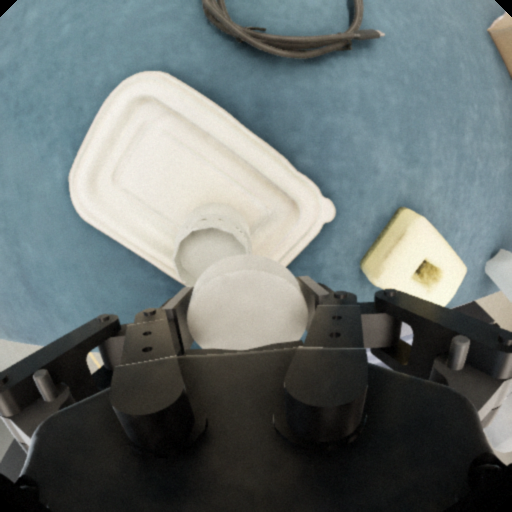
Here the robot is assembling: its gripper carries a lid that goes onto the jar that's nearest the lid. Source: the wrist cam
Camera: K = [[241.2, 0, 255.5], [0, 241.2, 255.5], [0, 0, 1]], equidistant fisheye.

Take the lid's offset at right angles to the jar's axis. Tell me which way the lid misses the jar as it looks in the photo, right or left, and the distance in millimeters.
Right, 20.0 millimeters
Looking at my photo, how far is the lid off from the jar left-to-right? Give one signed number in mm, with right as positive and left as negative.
+20.0 mm
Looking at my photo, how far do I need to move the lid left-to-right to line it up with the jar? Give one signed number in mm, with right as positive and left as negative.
-20.0 mm
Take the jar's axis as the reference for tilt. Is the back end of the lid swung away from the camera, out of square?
No
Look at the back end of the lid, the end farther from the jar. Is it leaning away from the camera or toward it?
Toward it
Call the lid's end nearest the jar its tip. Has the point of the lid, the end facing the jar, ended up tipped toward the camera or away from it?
Away from it
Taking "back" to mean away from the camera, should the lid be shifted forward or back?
forward
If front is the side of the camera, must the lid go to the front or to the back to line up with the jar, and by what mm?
To the front, 3.9 mm.
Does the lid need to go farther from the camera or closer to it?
Closer to the camera, by 3.9 mm.
